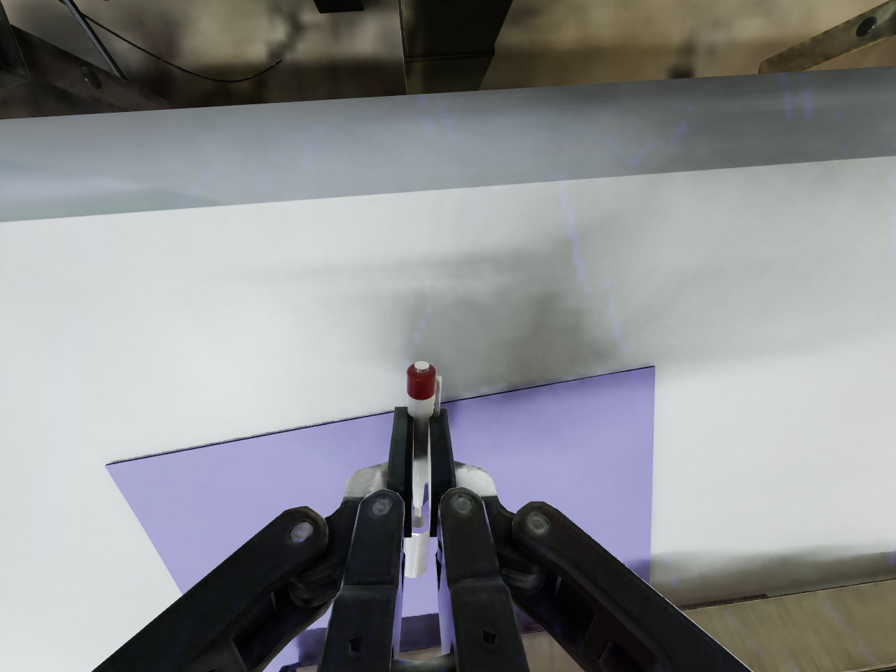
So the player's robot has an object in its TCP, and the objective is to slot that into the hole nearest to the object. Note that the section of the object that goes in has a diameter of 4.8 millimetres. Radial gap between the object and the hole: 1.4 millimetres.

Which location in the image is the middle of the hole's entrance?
[417, 521]
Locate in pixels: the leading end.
[417, 515]
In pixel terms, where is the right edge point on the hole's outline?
[425, 521]
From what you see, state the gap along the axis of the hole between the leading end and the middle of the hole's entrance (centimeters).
0.93 cm
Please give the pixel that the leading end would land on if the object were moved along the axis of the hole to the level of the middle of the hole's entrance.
[415, 531]
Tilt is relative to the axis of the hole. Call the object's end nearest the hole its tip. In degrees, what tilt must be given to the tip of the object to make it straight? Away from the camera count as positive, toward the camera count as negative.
-11°
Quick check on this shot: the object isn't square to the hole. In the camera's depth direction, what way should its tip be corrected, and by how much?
Toward the camera, 11°
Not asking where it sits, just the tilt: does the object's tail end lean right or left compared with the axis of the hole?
Left
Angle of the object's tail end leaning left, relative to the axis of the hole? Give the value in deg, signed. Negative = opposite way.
+3
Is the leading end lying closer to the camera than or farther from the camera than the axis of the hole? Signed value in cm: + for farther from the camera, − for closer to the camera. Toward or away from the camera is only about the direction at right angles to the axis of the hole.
-0.59
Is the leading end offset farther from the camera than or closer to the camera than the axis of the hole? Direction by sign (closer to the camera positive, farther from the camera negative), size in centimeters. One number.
+0.59
